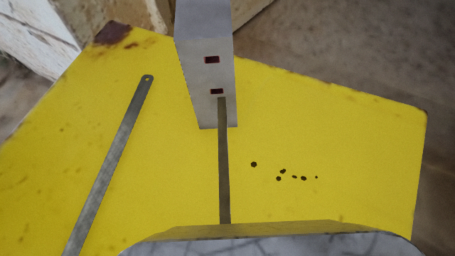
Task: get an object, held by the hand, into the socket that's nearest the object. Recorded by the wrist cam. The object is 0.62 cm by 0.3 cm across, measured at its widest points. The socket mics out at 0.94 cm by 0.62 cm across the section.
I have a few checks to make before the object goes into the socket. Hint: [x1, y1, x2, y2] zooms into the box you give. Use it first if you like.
[160, 60, 260, 160]
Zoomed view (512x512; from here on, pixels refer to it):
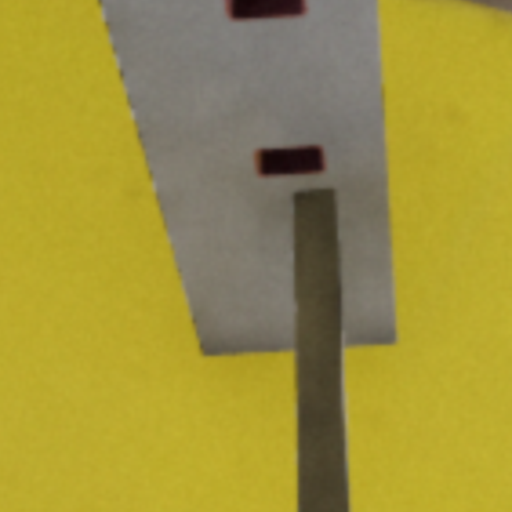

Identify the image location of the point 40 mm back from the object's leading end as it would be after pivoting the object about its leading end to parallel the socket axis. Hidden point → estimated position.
x=324, y=449

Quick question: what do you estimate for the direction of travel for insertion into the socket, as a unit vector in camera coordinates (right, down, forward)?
[-0.04, -0.87, 0.49]

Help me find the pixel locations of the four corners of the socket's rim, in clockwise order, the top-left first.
x=255, y=150, x=320, y=146, x=323, y=171, x=259, y=176

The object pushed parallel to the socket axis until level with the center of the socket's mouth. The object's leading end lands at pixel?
x=313, y=160

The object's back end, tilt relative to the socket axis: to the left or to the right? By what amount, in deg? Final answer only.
0 degrees

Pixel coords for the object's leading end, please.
x=315, y=194

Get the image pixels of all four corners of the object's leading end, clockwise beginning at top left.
x=291, y=190, x=335, y=185, x=338, y=198, x=295, y=203

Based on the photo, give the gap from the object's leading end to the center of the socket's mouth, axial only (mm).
6.0 mm

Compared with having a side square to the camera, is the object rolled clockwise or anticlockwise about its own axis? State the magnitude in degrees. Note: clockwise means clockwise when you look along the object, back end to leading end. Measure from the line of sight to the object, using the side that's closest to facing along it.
Can't tell exactly from this view: somewhere between 11 degrees clockwise and 22 degrees anticlockwise. I'd look again from closer, or from another side.

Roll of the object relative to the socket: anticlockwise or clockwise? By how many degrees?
Hard to tell from this view: somewhere between 25 degrees clockwise and 8 degrees anticlockwise. A closer look or another angle would help.

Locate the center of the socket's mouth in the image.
x=289, y=161

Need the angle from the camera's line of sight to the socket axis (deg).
53 degrees

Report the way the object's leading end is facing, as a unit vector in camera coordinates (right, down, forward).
[-0.03, -0.83, 0.56]

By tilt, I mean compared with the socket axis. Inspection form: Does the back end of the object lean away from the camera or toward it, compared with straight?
The back end leans 5° toward the camera.
